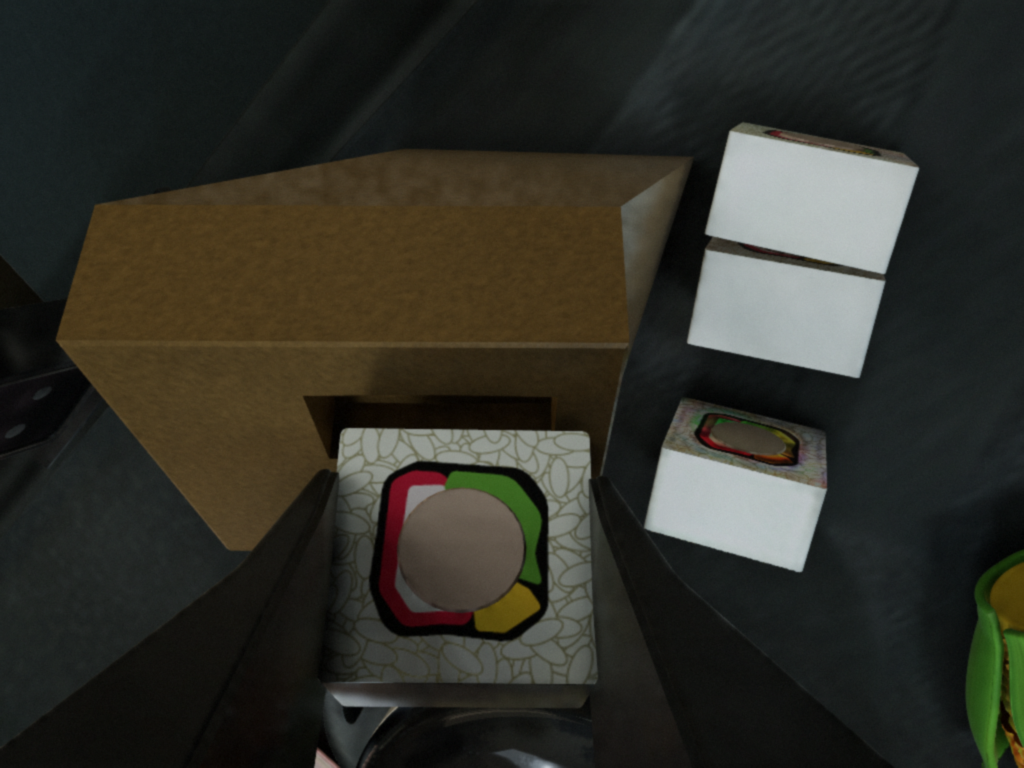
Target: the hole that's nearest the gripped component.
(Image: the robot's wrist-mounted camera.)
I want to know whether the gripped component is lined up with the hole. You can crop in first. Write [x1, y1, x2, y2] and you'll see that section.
[180, 208, 740, 768]
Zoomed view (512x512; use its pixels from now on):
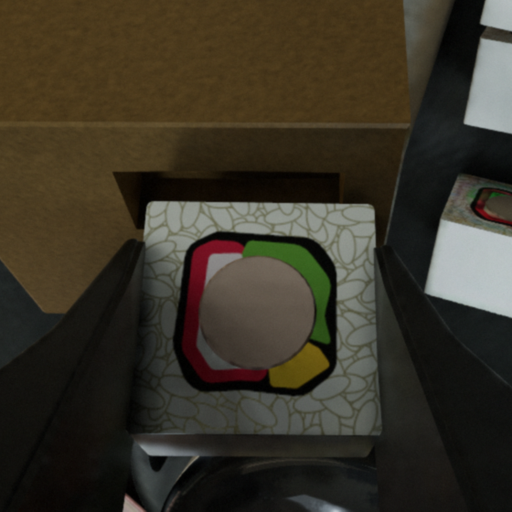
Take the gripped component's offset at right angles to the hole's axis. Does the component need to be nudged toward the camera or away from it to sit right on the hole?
Away from it
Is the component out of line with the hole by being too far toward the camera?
Yes
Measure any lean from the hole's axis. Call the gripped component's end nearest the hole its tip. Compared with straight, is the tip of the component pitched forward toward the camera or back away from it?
The tip is pitched forward toward the camera.
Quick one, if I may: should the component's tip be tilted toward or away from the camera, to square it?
Away
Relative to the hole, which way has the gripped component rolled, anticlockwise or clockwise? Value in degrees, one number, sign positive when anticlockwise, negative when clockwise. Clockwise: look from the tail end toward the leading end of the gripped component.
-1
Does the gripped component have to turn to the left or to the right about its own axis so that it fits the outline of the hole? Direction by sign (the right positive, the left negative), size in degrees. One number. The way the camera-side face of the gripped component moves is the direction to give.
-1
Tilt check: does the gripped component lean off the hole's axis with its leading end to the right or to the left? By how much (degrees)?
0°
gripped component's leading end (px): [262, 227]
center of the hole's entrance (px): [233, 202]
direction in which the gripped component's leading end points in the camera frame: [0.00, -0.89, 0.46]
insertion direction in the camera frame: [0.01, -0.87, 0.49]
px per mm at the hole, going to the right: 5.6
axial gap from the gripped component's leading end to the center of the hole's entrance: 5 mm
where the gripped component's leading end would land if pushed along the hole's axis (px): [263, 199]
